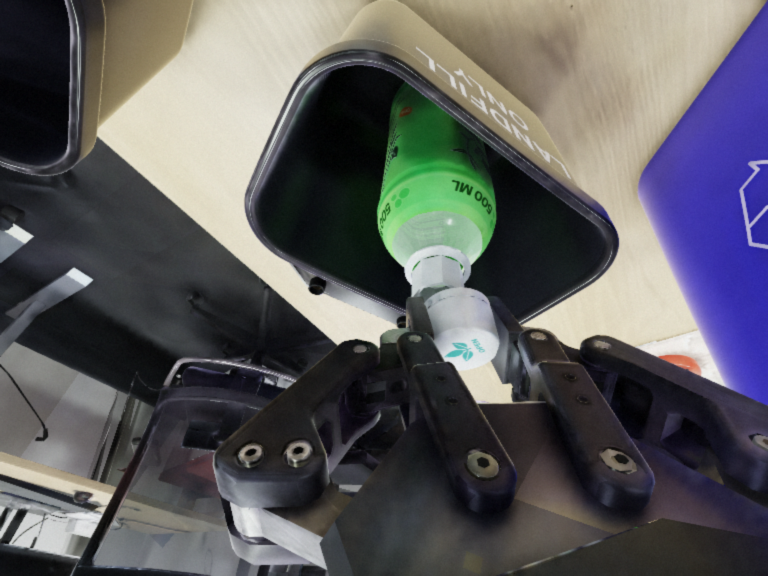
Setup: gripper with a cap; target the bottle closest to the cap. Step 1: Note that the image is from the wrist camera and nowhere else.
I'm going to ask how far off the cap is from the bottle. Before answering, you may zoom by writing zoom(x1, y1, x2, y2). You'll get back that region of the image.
zoom(400, 240, 550, 390)
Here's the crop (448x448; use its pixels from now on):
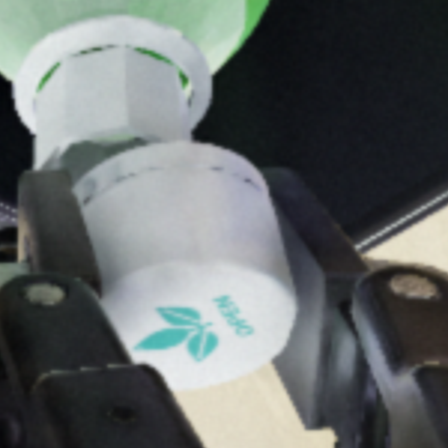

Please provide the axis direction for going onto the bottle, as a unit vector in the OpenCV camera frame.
[0.07, -0.73, 0.67]

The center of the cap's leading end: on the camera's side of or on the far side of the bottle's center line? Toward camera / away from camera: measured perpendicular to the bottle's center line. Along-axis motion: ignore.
camera's side

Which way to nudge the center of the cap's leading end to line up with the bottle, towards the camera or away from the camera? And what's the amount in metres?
away, 0.003 m

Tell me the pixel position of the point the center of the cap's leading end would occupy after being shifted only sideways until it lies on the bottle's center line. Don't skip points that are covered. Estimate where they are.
(116, 228)

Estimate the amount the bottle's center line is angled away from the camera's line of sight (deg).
49 degrees

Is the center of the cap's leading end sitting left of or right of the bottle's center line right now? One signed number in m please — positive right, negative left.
0.007

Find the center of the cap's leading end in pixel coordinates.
(162, 212)

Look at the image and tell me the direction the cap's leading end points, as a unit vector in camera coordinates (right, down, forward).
[-0.02, -0.71, 0.70]

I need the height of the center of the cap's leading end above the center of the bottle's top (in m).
0.009 m

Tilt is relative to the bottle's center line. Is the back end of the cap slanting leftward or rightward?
It slants rightward.

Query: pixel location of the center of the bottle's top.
(115, 181)

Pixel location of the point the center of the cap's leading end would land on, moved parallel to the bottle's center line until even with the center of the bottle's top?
(159, 164)
